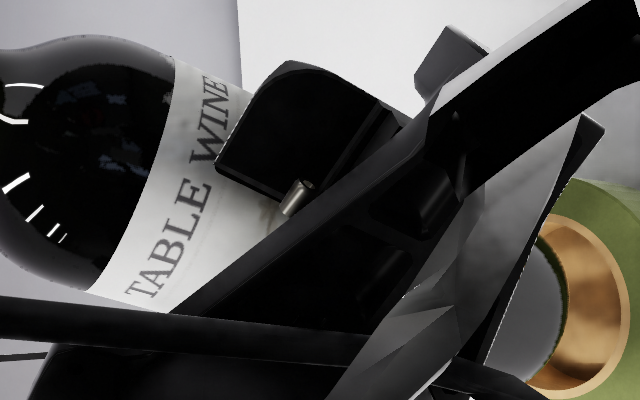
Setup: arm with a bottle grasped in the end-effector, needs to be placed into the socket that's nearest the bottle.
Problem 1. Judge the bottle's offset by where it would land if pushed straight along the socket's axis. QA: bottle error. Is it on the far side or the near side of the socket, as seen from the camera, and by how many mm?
Near side, 2.9 mm
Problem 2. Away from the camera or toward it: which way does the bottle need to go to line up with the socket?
away
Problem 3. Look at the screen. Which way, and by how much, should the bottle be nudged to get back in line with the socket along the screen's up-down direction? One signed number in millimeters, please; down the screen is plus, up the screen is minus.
-0.8 mm
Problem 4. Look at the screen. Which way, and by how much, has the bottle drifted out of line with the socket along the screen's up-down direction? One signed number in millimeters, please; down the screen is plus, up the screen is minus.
+0.8 mm
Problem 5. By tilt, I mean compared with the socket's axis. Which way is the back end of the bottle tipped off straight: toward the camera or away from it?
The back end is tipped away from the camera.
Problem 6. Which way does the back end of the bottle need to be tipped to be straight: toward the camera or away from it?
The back end needs to be tipped toward the camera.
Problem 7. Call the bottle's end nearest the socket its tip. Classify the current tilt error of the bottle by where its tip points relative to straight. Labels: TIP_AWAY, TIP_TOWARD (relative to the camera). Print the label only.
TIP_TOWARD
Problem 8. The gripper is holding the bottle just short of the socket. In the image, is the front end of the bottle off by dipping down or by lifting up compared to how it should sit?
down
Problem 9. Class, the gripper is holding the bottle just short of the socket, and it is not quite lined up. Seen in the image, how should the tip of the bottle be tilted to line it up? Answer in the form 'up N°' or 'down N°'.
up 17.1°
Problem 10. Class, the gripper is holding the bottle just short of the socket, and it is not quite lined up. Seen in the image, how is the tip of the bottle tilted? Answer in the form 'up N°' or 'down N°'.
down 17.1°
